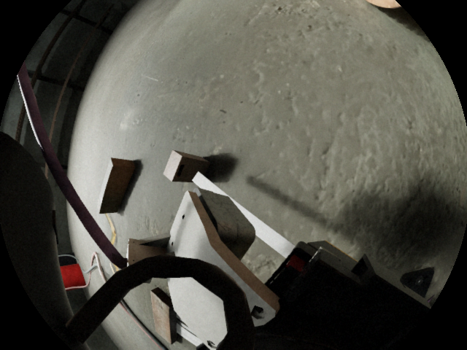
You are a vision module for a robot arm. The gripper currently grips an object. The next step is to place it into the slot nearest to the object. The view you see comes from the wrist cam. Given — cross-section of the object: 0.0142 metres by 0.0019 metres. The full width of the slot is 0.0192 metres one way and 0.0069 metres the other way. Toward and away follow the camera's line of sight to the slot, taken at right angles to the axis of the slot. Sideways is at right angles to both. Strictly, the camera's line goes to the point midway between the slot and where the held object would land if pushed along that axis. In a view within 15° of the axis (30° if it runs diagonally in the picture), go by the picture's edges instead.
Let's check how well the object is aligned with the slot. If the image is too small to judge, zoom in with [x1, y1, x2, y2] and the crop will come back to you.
[140, 110, 240, 210]
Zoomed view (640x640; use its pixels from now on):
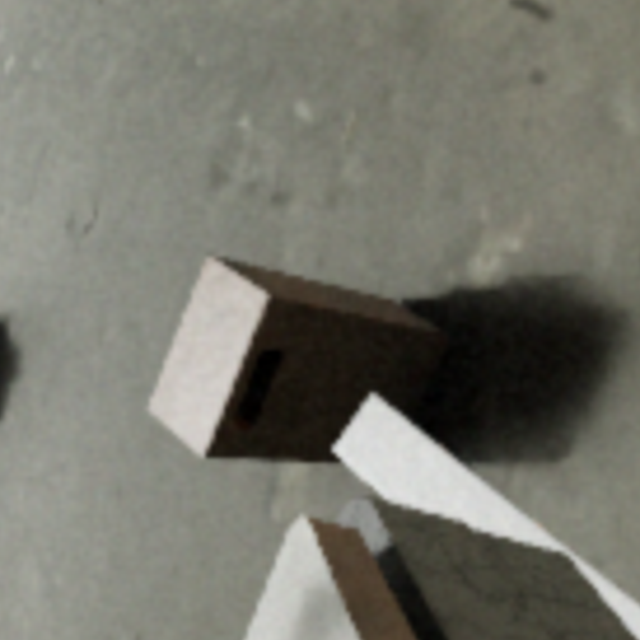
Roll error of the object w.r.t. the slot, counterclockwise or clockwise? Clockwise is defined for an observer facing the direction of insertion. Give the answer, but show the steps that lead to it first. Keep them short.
Across its leading end, its midline runs from [334, 451] to [375, 393]
Matched to the slot, that would run from [340, 453] to [369, 391]
So it's rolled about 15° clockwise
Final answer: Clockwise
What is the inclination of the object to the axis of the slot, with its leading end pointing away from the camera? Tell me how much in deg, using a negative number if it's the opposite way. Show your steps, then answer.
If it were straight, the object would be seen about 54° from end-on
It's seen about 48° from end-on
Its tail end leans 54 - 48 = 6° toward the camera, so its leading end points away from the camera
Final answer: 6
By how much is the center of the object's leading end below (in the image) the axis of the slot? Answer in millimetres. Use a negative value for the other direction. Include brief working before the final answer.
Leading end at [354, 422], slot at [257, 389]
Gap along the axis ≈ 27.9 mm
Pushed straight in, it lands at [270, 361]
Its miss has a component of 30.4 px up in the image
Scale that way ≈ 4.68 px/mm
Offset = 30.4 / 4.68 = 6.5 mm
Final answer: -6.5
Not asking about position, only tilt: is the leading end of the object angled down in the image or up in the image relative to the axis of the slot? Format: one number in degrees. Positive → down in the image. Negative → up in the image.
-4
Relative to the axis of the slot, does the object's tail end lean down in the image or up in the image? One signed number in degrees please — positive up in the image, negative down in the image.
-4
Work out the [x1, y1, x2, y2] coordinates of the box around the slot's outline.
[230, 347, 285, 430]
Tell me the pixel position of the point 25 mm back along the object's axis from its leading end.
[432, 488]
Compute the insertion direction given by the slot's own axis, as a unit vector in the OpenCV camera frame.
[-0.78, -0.46, 0.43]
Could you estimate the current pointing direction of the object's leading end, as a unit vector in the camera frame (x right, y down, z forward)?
[-0.70, -0.48, 0.53]
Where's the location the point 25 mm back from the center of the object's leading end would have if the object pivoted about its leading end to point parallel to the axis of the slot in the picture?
[443, 485]
